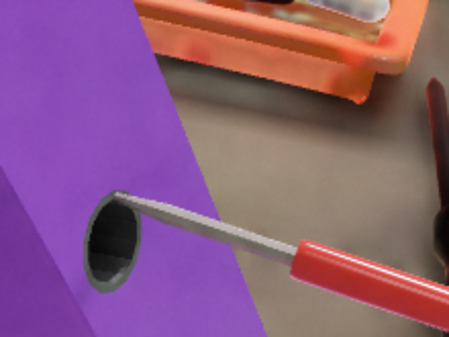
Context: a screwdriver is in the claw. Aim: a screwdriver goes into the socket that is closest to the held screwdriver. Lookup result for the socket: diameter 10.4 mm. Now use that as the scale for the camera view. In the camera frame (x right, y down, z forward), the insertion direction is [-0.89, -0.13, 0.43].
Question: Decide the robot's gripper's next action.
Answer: Tilt the screwdriver's back end 8.8° up in the image and 20.5° towards the camera, pivoting on its leading end. Shift the screwdriver 5.2 mm down in the image and 3.1 mm away from the camera. Then push it straight in.
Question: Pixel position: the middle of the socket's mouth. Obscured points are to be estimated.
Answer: x=113, y=241
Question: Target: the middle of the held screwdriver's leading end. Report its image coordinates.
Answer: x=115, y=196
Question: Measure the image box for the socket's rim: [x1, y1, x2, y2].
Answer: [88, 198, 137, 284]
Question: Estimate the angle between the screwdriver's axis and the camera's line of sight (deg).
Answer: 77.7
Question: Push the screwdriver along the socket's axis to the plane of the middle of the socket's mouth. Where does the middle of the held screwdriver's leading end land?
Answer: x=107, y=195
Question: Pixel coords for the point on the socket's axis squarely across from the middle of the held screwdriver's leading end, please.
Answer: x=121, y=243
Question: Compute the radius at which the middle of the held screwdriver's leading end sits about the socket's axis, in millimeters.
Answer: 6.0
